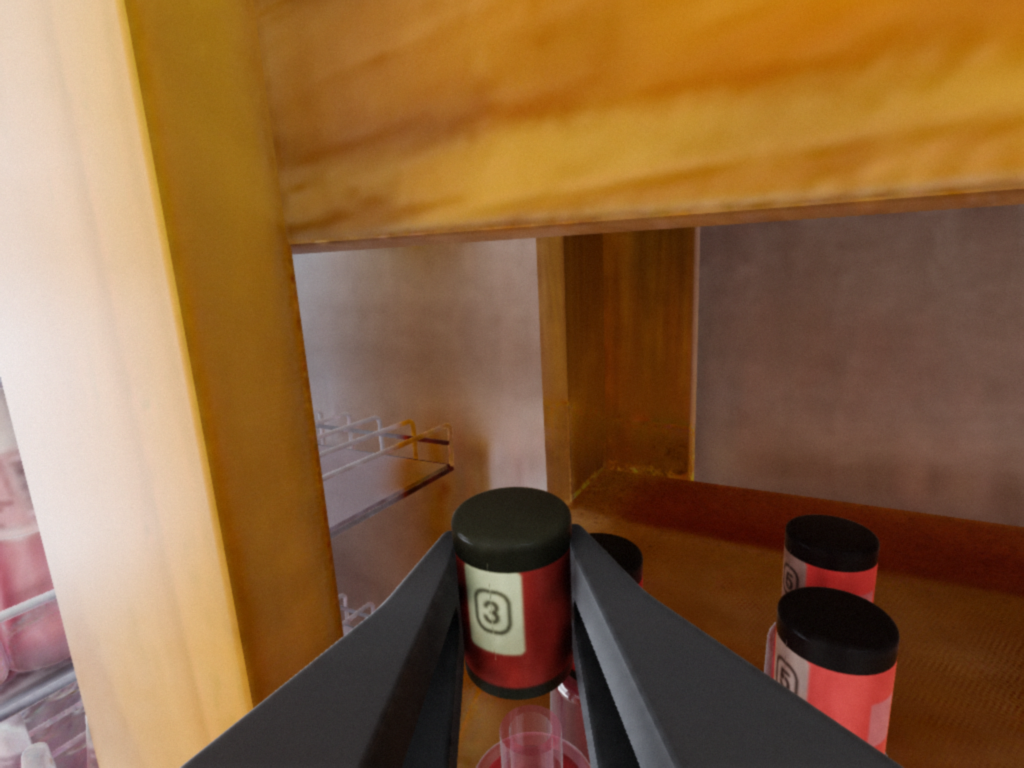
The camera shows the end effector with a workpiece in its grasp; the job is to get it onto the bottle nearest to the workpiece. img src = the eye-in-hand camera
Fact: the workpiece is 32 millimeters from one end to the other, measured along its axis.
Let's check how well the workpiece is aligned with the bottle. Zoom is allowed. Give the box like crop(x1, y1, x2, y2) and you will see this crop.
crop(330, 388, 710, 768)
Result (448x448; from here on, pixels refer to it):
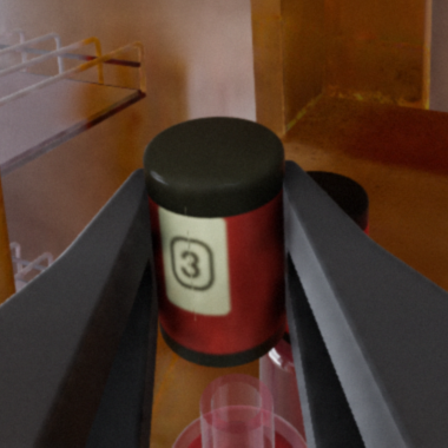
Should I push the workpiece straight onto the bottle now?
Not yet. Swing the workpiece's top 3° to the far side, pivoting on its bottom. Move the workpiece 1.5 mm right and 1.5 mm to the far side. Then slide it straight on.
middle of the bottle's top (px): [236, 401]
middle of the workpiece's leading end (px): [223, 315]
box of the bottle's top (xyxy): [199, 373, 273, 433]
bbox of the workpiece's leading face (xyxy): [158, 272, 287, 367]
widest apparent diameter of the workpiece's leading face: 129 px
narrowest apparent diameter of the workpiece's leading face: 95 px
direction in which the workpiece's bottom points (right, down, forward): [0.05, 0.96, 0.27]
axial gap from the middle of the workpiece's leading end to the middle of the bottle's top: 18.9 mm
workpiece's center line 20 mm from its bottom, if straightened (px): [217, 208]
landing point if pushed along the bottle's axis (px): [228, 409]
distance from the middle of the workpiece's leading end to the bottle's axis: 2.2 mm
